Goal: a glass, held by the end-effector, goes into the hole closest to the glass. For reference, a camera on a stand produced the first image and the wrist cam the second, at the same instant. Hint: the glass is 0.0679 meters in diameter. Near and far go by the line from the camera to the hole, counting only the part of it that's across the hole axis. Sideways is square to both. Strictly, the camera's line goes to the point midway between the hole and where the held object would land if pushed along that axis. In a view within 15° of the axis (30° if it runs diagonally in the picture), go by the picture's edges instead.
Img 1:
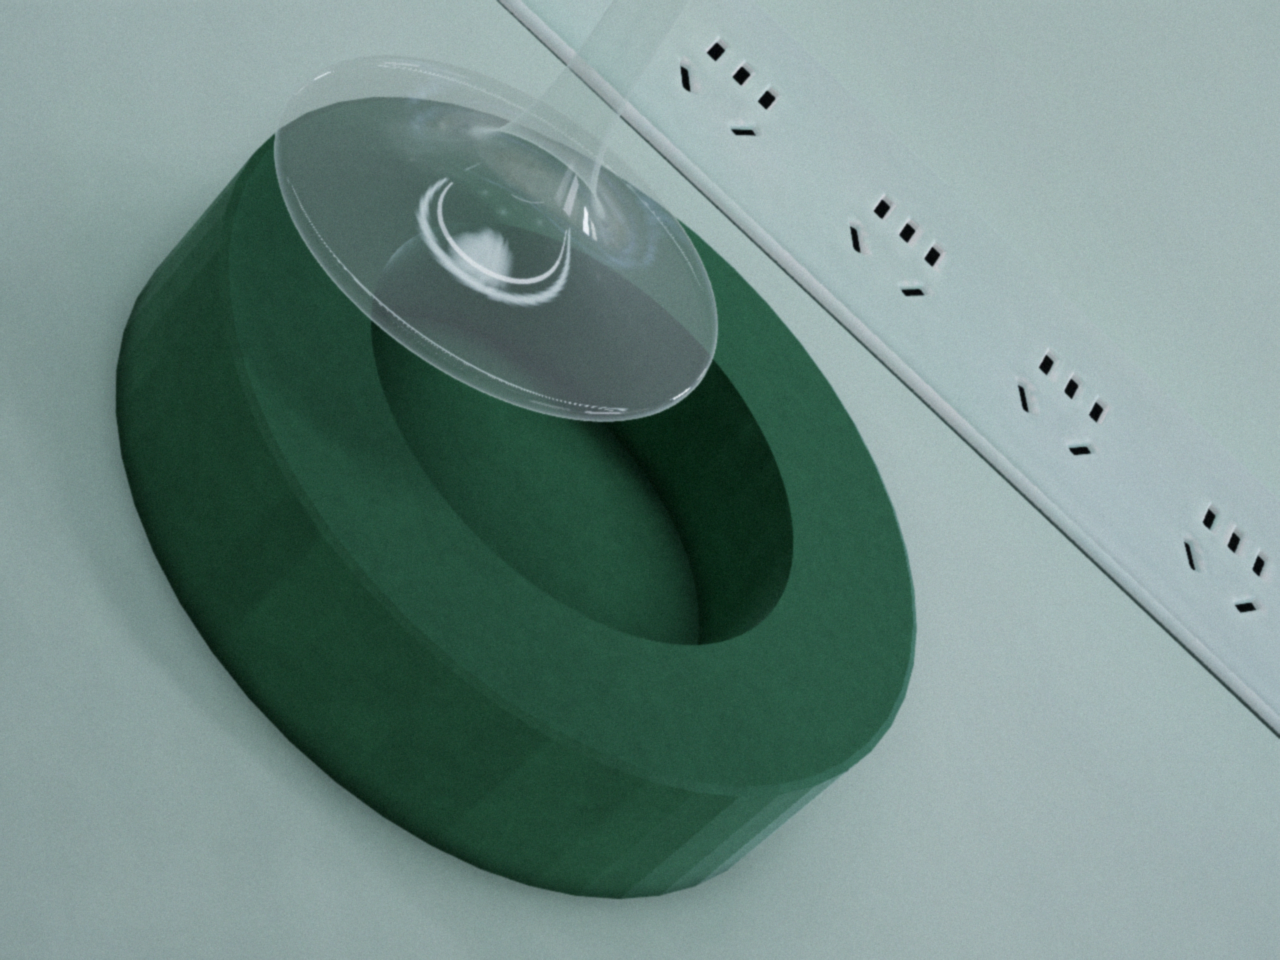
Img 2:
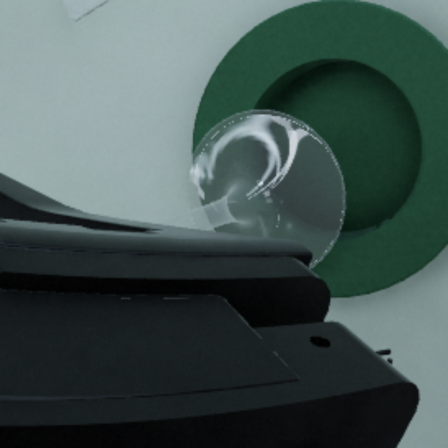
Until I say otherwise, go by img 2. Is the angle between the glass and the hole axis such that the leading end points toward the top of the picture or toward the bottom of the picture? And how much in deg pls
1° up
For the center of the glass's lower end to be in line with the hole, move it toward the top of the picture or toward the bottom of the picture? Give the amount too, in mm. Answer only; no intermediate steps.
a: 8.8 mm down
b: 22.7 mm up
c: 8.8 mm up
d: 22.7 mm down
c
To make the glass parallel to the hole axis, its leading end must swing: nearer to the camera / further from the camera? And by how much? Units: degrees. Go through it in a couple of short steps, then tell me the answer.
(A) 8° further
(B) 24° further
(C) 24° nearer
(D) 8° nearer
Leading end at (263,196)
50 mm back along its center line: (195,221)
If it were straight, that would be at (212,214)
The difference has a component of 19.2 px further from the camera
At about 2.8 px/mm, that's 19.2 / 2.8 = 6.9 mm
Its tail end leans asin(6.9 / 50) = 8° that way, so its leading end points nearer to the camera
Final answer: A
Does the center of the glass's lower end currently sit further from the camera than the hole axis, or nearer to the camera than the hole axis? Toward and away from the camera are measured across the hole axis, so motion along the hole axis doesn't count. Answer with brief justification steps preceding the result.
Img 2: leading end at (263,196), hole at (330,150)
Img 1: leading end at (496,241), hole at (589,427)
Let g be the gap along the axis, d the offset away from img 2's camera, and s the offset downward in img 2
s ≈ 8.8 mm
In img 2 it looks 29.0 mm out along the axis: 0.25 g + 0.97 d - 0.06 s = 29.0
In img 1 it looks 8.9 mm out along the axis: 0.83 g + 0.03 d - 0.56 s = 8.9
Solving: g = 15.7 mm, d = 26.4 mm
Final answer: further
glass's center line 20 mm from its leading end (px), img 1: (565,136)
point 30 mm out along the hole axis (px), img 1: (718,298)
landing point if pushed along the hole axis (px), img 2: (276,191)
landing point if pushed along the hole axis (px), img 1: (432,310)
